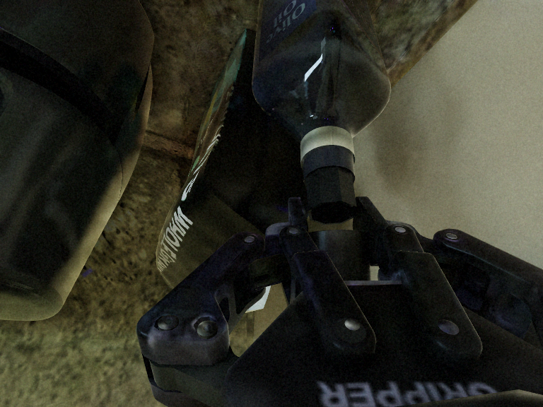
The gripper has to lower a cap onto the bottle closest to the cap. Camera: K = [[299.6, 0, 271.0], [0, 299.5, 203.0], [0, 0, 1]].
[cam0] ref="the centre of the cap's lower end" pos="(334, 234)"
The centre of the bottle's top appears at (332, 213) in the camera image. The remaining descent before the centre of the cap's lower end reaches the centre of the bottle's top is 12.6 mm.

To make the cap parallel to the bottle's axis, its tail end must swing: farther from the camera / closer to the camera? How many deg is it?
16° closer
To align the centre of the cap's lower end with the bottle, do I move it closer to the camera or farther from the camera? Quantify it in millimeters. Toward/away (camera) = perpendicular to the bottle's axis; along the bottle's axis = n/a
1.0 mm farther
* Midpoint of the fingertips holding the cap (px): (327, 211)
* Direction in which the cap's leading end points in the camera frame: [0.00, -0.97, 0.25]
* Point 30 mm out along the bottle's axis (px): (337, 268)
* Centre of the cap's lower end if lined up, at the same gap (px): (334, 235)
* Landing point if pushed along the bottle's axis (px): (332, 212)
